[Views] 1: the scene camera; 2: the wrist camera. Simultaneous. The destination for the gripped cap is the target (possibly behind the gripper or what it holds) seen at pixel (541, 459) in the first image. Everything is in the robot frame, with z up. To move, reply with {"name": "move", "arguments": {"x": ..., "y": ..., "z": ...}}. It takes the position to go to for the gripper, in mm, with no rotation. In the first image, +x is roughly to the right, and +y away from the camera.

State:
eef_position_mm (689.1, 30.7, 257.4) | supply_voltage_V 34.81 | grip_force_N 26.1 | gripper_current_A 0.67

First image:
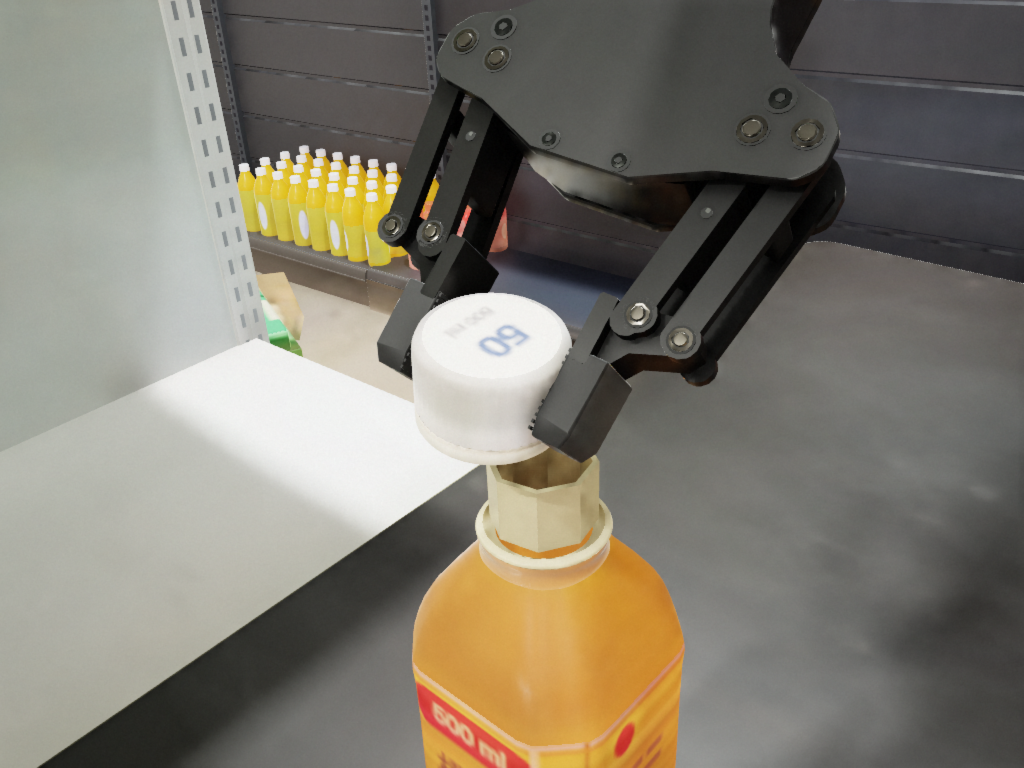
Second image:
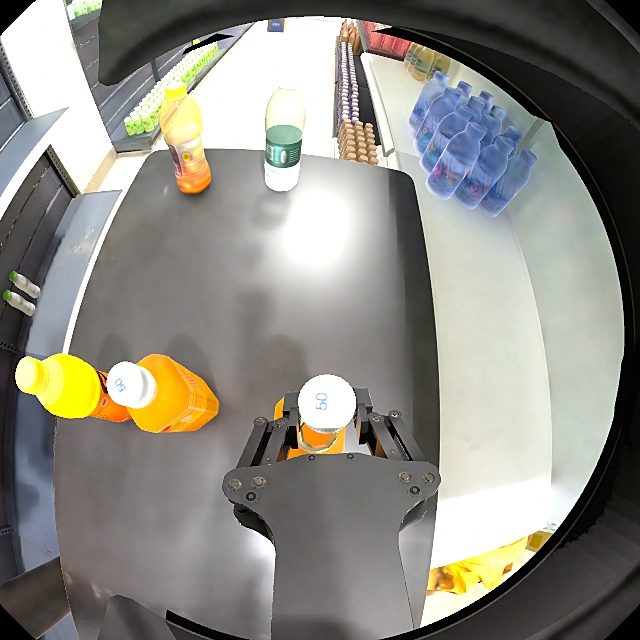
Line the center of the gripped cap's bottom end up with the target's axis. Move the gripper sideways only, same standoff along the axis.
{"name": "move", "arguments": {"x": 700.8, "y": 40.6, "z": 257.4}}

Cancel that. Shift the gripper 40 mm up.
{"name": "move", "arguments": {"x": 689.1, "y": 30.7, "z": 297.4}}

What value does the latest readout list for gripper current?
0.67 A
